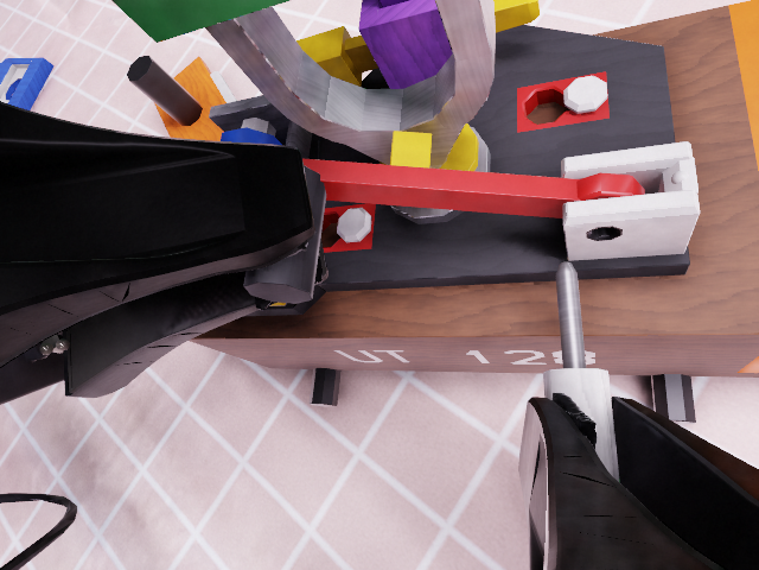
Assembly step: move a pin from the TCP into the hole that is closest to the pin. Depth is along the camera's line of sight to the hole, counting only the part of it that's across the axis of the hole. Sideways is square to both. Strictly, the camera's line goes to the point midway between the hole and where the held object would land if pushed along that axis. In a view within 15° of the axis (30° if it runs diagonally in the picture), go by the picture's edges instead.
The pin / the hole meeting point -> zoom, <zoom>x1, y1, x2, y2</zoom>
<zoom>450, 200, 670, 420</zoom>
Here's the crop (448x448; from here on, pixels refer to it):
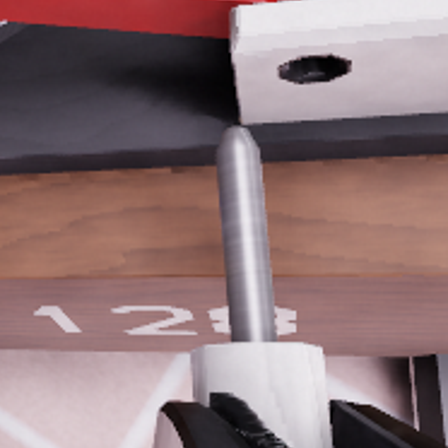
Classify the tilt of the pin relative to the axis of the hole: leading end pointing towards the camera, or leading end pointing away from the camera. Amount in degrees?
towards, 5°
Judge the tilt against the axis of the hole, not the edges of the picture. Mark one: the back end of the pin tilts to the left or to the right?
right
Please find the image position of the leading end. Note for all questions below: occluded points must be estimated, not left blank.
[235, 128]
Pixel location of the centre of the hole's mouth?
[313, 69]
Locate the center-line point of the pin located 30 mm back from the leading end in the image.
[257, 383]
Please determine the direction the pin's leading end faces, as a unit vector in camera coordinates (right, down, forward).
[0.02, -0.96, 0.27]
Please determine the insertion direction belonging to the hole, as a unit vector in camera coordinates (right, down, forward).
[0.09, -0.94, 0.32]
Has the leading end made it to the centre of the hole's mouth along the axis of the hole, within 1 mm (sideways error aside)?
no
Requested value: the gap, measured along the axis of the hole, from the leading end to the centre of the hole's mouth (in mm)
7.2 mm
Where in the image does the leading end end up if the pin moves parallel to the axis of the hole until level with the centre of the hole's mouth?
[233, 74]
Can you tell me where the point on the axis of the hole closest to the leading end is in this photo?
[317, 124]
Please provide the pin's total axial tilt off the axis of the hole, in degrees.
5°
